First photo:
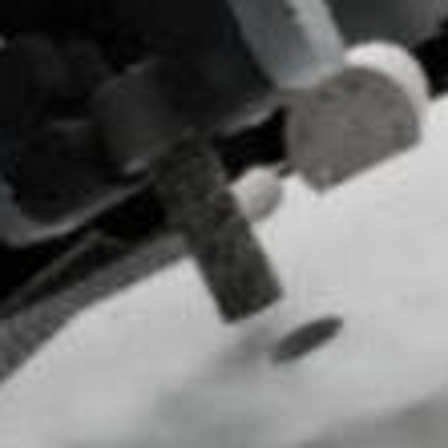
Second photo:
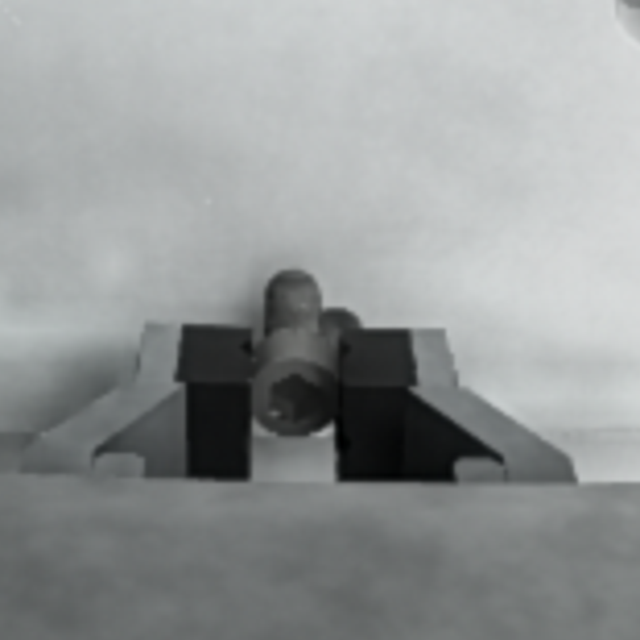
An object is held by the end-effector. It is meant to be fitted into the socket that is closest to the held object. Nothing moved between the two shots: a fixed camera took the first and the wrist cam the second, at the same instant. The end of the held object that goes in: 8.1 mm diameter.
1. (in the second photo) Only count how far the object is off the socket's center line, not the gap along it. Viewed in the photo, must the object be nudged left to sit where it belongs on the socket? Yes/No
No

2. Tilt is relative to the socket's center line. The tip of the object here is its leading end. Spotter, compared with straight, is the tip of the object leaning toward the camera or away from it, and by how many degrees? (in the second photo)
Away from the camera, 9°

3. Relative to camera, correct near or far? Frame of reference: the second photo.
Far
